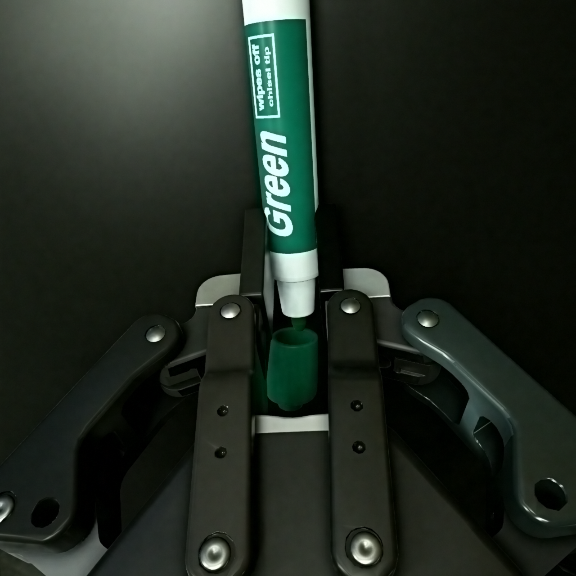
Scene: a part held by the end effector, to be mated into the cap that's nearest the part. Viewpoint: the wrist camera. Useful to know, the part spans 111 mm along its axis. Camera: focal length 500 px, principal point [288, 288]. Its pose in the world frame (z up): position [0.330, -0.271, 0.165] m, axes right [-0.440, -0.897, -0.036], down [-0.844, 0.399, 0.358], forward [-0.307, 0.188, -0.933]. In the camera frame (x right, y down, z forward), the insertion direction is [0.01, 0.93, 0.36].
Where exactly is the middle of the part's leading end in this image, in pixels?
[299, 329]
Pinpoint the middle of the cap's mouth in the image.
[294, 336]
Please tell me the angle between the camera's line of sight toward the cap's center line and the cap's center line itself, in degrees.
64 degrees
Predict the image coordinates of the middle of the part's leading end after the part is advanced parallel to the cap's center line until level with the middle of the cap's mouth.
[299, 334]
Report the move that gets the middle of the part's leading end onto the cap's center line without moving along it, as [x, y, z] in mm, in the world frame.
[0.7, 1.5, 1.8]
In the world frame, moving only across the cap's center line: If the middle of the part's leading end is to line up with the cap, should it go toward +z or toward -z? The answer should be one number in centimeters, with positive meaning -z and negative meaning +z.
-0.18
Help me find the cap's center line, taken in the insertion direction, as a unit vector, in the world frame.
[-0.90, 0.44, 0.00]
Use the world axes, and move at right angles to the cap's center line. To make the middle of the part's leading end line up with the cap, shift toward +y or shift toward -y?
+y
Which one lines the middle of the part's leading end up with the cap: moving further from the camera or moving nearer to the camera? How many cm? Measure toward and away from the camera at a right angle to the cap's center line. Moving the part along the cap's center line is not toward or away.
nearer, 0.17 cm
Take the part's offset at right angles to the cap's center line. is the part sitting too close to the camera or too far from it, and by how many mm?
too far from the camera, 1.7 mm
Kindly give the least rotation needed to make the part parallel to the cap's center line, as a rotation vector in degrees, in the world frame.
[0, 1, -4]
